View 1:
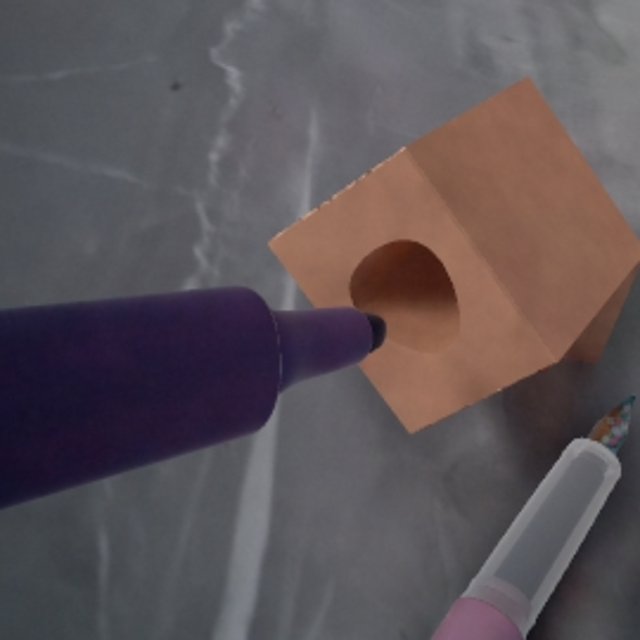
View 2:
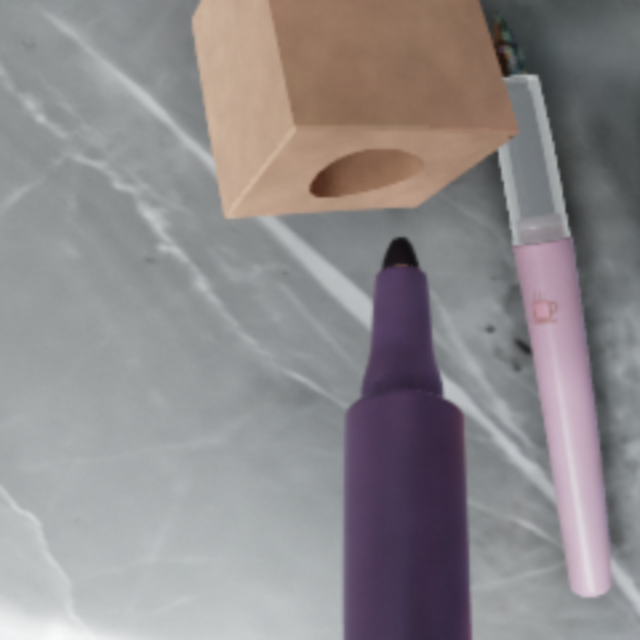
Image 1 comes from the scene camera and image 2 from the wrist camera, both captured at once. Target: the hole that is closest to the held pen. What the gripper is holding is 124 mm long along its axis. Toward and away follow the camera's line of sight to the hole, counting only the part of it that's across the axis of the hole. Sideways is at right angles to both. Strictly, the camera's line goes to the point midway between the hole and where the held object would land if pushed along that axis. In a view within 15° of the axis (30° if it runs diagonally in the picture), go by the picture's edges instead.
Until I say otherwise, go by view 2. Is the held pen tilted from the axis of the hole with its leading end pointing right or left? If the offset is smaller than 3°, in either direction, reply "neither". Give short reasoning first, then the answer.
Leading end at (401, 235)
50 mm back along its center line: (405, 599)
If it were straight, that would be at (483, 583)
The difference has a component of 74.9 px left
At about 7.77 px/mm, that's 74.9 / 7.77 = 9.6 mm
Its back end leans asin(9.6 / 50) = 11° that way, so its leading end points right
Answer: right
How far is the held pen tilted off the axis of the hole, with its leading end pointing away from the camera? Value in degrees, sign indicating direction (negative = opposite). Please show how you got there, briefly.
If it were straight, the held pen would be seen about 75° from end-on
It's seen about 57° from end-on
Its back end leans 75 - 57 = 18° toward the camera, so its leading end points away from the camera
Answer: 18
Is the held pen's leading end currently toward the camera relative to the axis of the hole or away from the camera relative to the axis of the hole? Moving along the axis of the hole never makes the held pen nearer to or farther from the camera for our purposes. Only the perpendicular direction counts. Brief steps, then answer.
View 2: leading end at (401, 235), hole at (366, 173)
View 1: leading end at (383, 331), hole at (407, 298)
Let g be the gap along the axis, d the offset away from view 2's camera, and s the offset to the right in view 2
s ≈ 2.9 mm
In view 2 it looks 9.6 mm out along the axis: 0.94 g + 0.35 d = 9.6
In view 1 it looks 1.4 mm across the axis (down is positive): 0.43 d + 0.9 s = 1.4
Solving: g = 11.3 mm, d = -2.8 mm
Answer: toward
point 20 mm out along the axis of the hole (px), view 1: (318, 371)
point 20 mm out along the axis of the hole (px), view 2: (396, 302)
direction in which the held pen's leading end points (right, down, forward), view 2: [-0.02, -0.95, 0.32]
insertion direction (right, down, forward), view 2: [-0.23, -0.97, 0.01]
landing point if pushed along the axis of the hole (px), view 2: (383, 162)
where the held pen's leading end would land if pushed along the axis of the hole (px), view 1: (429, 292)
